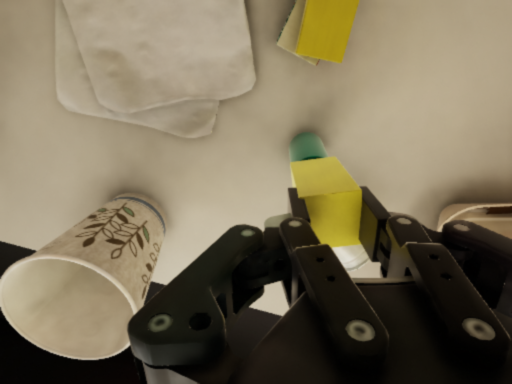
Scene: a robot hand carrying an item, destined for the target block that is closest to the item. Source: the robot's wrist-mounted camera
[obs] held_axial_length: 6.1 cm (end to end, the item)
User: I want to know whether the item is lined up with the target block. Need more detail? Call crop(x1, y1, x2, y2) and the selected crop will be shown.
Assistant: crop(250, 130, 400, 280)
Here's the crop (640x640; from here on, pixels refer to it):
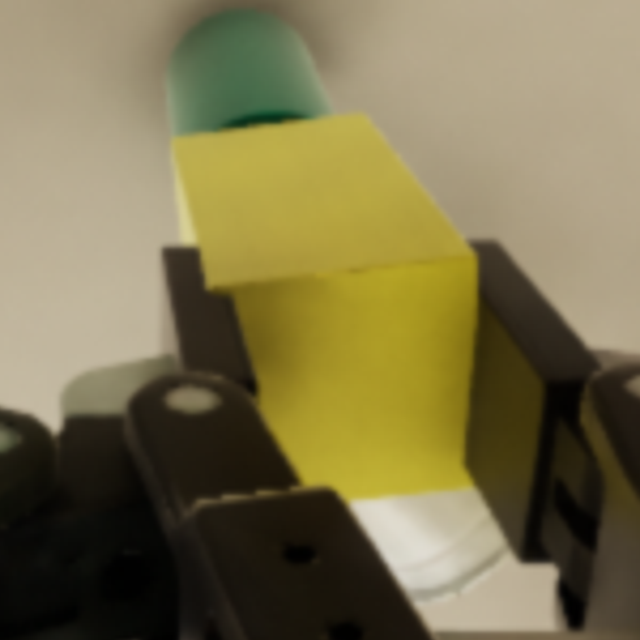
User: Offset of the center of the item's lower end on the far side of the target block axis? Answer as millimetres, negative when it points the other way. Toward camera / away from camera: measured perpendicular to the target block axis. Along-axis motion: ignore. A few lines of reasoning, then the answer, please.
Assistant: Leading end at [274, 215], target block at [270, 199]
Gap along the axis ≈ 2.6 mm
Pushed straight on, it lands at [272, 208]
Its miss has a component of 9.5 px to the far side
Scale that way ≈ 5.89 px/mm
Offset = 9.5 / 5.89 = 1.6 mm
Answer: +1.6
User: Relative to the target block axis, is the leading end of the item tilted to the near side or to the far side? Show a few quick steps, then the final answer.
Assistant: Leading end at [274, 215]
50 mm back along its center line: [333, 351]
If it were straight, that would be at [321, 380]
The difference has a component of 24.4 px to the near side
At about 7.19 px/mm, that's 24.4 / 7.19 = 3.4 mm
Its back end leans asin(3.4 / 50) = 4° that way, so its leading end points to the far side
Answer: far side
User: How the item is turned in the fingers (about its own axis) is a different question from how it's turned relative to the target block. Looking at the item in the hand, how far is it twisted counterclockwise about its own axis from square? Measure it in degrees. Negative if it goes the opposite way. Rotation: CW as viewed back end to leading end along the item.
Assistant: +7
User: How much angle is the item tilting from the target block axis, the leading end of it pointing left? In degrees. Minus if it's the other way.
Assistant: +3
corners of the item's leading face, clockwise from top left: [169, 136], [365, 110], [376, 290], [189, 313]
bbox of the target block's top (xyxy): [179, 113, 363, 280]
